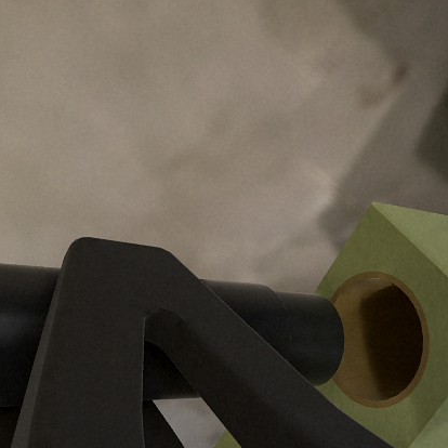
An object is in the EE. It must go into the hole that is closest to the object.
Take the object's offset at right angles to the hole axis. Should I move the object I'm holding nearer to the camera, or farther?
I should move it nearer.

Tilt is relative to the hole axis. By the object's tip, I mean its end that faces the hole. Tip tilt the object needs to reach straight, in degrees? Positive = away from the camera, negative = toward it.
+4°
